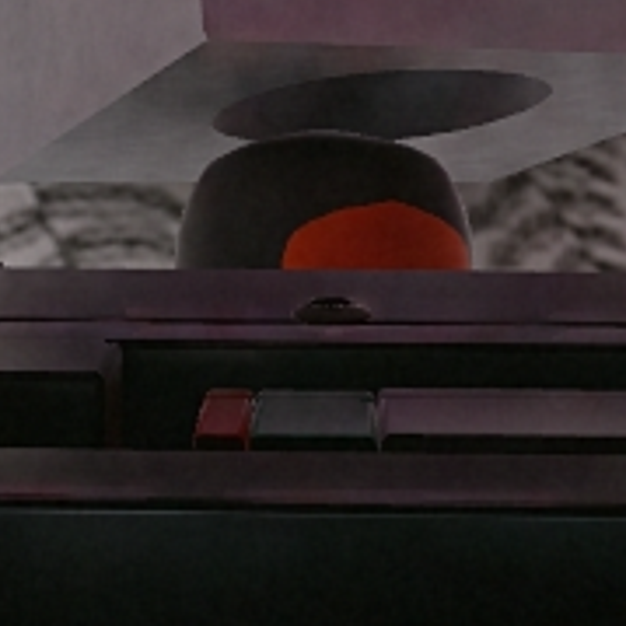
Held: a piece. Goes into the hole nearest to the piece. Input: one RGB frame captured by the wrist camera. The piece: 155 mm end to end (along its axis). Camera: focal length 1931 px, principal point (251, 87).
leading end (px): (321, 139)
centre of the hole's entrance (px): (380, 109)
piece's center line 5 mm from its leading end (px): (322, 203)
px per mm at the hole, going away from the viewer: 2.6
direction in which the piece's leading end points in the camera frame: [0.00, -0.97, 0.25]
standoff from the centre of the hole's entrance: 2 mm
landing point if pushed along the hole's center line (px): (318, 107)
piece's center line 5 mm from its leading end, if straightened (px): (326, 203)

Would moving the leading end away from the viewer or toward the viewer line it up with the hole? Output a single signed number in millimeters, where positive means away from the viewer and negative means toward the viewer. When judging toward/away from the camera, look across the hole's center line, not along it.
3

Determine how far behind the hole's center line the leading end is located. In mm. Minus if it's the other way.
-3

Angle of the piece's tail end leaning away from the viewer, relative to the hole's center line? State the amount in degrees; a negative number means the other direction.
-2

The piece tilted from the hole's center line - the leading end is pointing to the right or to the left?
right

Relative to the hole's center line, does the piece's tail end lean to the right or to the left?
left
